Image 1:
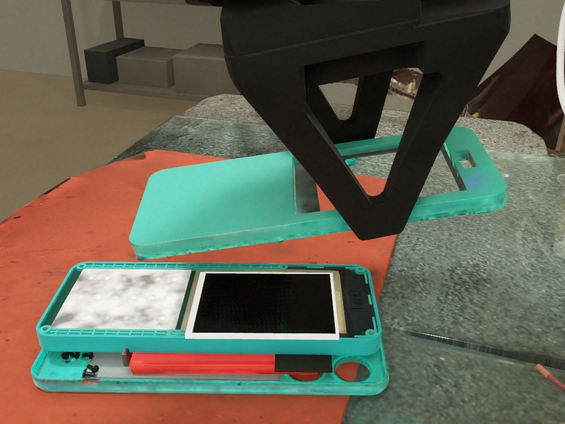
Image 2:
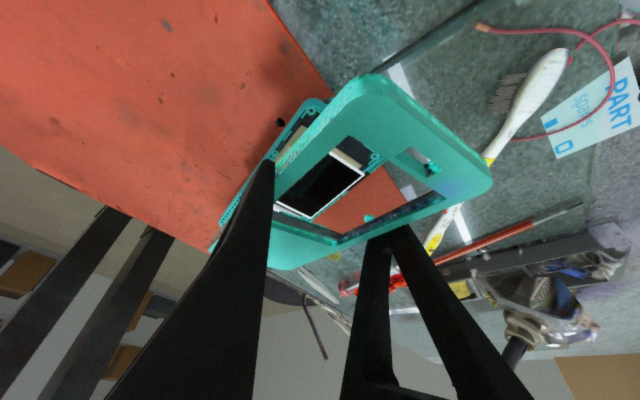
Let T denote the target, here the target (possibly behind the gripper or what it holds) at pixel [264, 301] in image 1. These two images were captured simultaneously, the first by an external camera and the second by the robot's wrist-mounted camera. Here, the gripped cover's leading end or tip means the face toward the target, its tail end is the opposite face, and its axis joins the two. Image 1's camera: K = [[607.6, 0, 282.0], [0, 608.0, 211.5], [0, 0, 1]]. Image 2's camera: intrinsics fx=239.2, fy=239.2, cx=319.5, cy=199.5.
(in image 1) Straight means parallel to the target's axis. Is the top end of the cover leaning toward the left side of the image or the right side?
Left side

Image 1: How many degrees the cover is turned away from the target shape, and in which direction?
2° counterclockwise

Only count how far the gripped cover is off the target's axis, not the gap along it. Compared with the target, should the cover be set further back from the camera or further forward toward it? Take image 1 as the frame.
Further forward

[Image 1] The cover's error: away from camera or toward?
Away from the camera.

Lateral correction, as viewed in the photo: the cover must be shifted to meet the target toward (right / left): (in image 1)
Left

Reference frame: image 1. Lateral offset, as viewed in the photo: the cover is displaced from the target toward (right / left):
Right

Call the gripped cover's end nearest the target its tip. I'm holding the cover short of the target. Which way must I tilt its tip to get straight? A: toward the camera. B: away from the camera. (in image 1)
A
